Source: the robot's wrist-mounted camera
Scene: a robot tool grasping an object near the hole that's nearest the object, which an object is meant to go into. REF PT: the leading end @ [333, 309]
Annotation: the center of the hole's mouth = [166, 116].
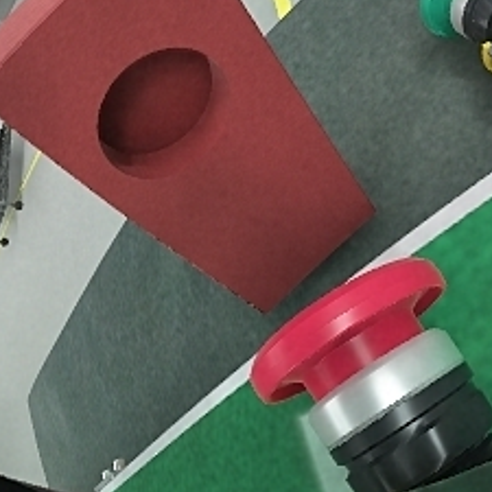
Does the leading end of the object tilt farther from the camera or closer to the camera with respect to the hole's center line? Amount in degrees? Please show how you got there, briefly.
If it were straight, the object would be seen about 58° from end-on
It's seen about 77° from end-on
Its tail end leans 77 - 58 = 19° farther from the camera, so its leading end points closer to the camera
Answer: 19° closer
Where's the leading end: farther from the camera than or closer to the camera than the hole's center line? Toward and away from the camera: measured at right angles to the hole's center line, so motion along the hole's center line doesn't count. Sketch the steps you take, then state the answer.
Leading end at [333, 309], hole at [166, 116]
Gap along the axis ≈ 83.7 mm
Pushed straight in, it lands at [178, 113]
Its miss has a component of 5.4 px farther from the camera
Scale that way ≈ 2.91 px/mm
Offset = 5.4 / 2.91 = 1.9 mm
Answer: farther
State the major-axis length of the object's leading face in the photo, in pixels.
195
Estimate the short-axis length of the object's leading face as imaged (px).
44
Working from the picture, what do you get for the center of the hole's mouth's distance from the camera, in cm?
15.6 cm
